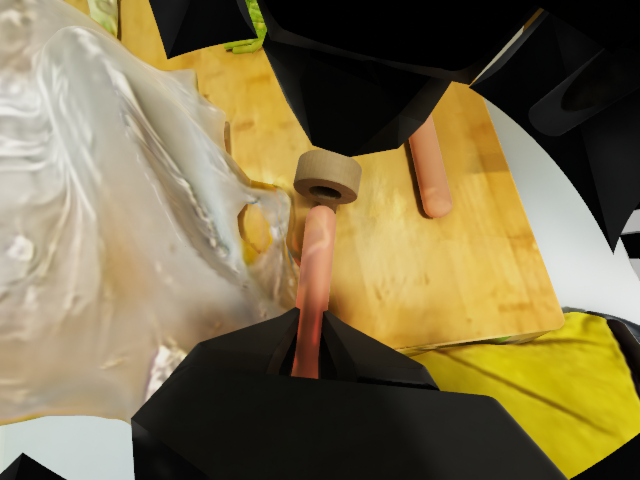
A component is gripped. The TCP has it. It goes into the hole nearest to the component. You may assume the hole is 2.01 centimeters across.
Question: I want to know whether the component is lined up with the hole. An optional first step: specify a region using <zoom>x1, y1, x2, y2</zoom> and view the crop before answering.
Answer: <zoom>250, 150, 410, 310</zoom>
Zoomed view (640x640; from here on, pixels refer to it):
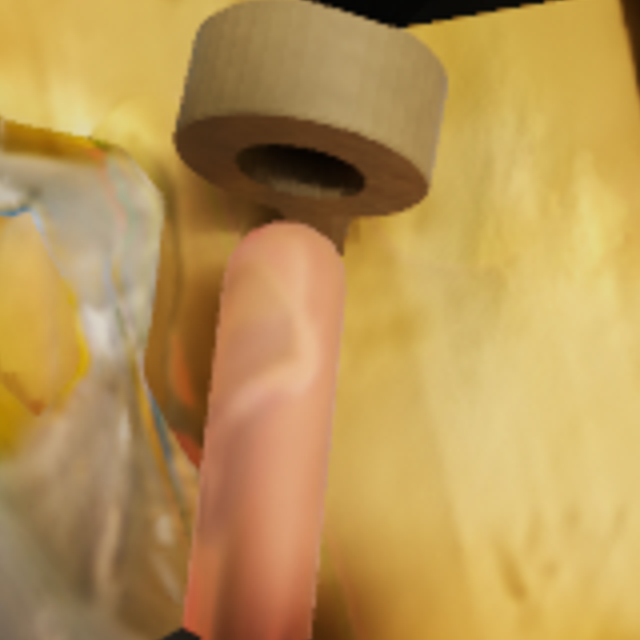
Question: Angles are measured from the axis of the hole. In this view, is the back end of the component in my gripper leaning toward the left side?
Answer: No
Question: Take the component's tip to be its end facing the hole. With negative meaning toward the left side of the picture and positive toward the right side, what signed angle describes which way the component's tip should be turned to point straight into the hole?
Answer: +5°
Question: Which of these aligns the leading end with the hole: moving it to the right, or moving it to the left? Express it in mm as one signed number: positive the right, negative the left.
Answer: 0
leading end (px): (292, 222)
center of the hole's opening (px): (300, 173)
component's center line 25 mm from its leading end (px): (274, 384)
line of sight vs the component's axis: 74 degrees
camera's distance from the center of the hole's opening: 12.2 cm
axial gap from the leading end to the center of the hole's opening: 7 mm
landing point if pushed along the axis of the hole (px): (300, 180)
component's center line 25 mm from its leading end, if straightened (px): (260, 382)
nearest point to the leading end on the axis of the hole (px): (291, 217)
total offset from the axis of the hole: 3 mm
